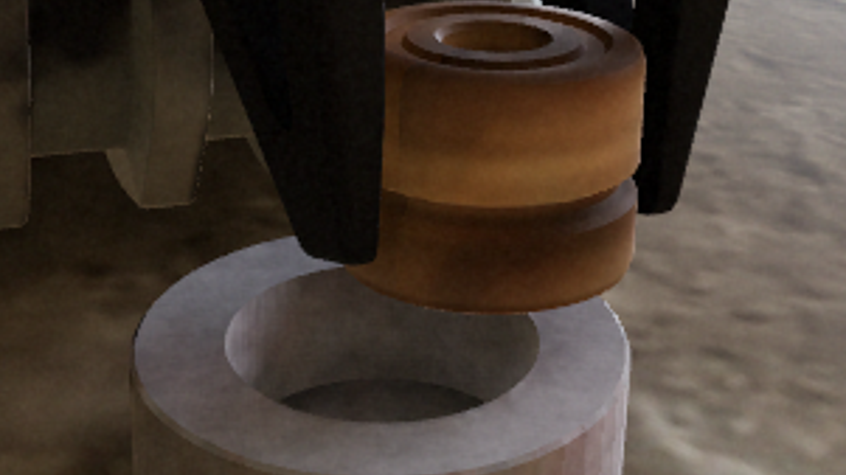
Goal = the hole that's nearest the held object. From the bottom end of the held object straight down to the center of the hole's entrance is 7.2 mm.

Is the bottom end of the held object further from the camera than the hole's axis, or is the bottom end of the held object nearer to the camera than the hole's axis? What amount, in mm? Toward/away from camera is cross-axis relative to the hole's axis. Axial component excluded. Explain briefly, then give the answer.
Bottom at (485,258), hole at (383,337)
Gap along the axis ≈ 7.2 mm
Pushed straight in, it lands at (482,315)
Its miss has a component of 24.3 px further from the camera
Scale that way ≈ 4.43 px/mm
Offset = 24.3 / 4.43 = 5.5 mm
Final answer: 5.5 mm further

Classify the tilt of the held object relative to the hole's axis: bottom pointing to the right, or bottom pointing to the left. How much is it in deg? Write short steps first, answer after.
Bottom at (485,258)
20 mm back along its center line: (492,90)
If it were straight, that would be at (493,95)
The difference has a component of 1.0 px to the left
At about 9.1 px/mm, that's 1.0 / 9.1 = 0.1 mm
Its upper end leans asin(0.1 / 20) = 0° that way
Final answer: 0°

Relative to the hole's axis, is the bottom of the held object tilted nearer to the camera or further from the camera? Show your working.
If it were straight, the held object would be seen about 63° from end-on
It's seen about 67° from end-on
Its upper end leans 67 - 63 = 4° further from the camera, so its bottom points nearer to the camera
Final answer: Nearer

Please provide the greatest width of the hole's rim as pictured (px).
314

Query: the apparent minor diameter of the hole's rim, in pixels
158

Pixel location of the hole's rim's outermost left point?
(226,333)

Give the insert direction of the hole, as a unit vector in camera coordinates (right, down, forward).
[-0.06, 0.94, 0.33]

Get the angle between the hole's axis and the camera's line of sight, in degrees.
60
